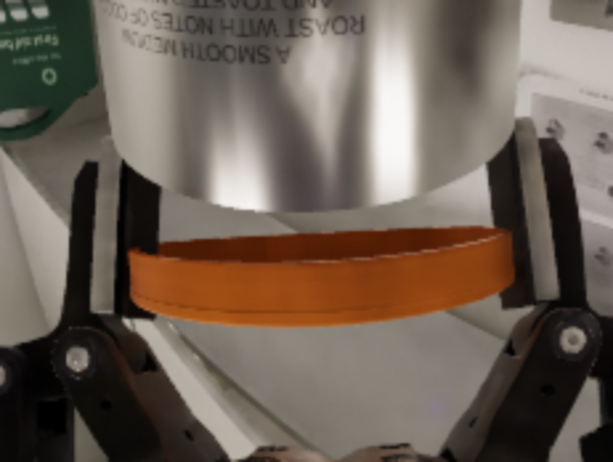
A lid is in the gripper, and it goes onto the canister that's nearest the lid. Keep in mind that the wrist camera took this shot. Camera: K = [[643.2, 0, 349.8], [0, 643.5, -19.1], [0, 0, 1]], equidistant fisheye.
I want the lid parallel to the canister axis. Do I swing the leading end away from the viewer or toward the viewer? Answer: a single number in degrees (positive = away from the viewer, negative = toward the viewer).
-31
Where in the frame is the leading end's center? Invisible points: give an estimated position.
[320, 243]
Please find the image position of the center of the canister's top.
[312, 104]
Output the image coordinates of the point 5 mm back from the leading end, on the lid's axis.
[321, 267]
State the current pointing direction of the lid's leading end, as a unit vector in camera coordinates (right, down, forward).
[-0.06, -0.94, 0.32]
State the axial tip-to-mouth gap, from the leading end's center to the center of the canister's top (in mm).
31.1
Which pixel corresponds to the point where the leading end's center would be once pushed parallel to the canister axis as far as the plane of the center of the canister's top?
[313, 103]
